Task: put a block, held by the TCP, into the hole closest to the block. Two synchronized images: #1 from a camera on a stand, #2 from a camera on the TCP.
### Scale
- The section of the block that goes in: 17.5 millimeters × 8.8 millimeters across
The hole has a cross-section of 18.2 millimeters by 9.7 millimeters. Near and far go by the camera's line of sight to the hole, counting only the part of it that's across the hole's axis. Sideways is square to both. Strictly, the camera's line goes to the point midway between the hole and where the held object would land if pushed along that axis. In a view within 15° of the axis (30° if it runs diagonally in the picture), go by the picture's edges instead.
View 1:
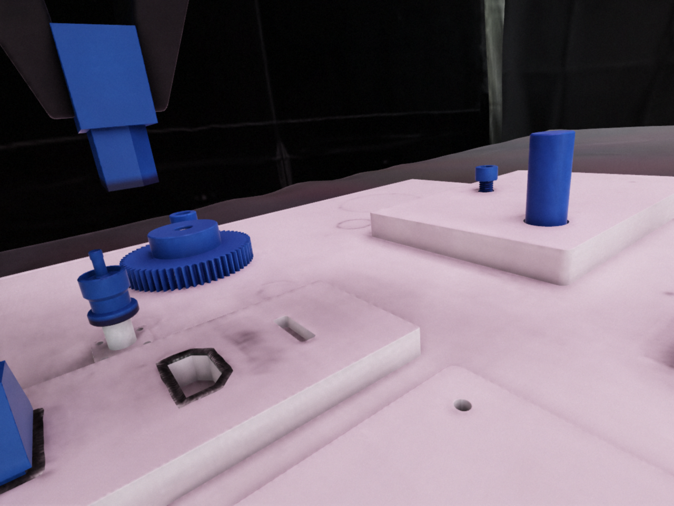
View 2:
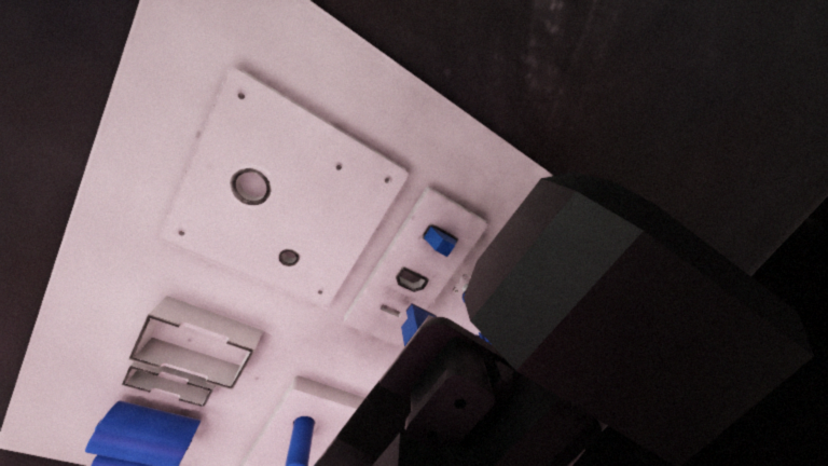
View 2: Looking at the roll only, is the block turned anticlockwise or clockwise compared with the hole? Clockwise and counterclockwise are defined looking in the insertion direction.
Clockwise
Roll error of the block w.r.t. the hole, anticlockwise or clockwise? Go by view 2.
Clockwise
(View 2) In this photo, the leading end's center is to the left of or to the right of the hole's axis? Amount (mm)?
Left, 0.3 mm
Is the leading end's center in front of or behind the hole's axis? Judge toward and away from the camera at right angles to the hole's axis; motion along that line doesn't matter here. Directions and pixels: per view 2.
In front
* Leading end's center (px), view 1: (129, 183)
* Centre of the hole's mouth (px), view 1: (195, 370)
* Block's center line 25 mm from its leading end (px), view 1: (91, 40)
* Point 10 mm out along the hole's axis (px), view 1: (186, 335)
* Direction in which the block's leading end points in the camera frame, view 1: [0.10, 0.94, 0.32]
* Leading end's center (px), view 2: (419, 314)
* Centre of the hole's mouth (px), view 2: (411, 280)
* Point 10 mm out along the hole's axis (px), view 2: (413, 288)
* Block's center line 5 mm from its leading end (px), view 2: (421, 320)
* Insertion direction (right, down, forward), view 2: [-0.14, -0.38, 0.91]
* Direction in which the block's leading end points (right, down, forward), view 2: [-0.14, -0.38, 0.91]
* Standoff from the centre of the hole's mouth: 47.3 mm
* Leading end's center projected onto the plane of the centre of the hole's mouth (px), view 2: (409, 274)
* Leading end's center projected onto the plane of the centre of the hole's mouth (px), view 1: (184, 385)
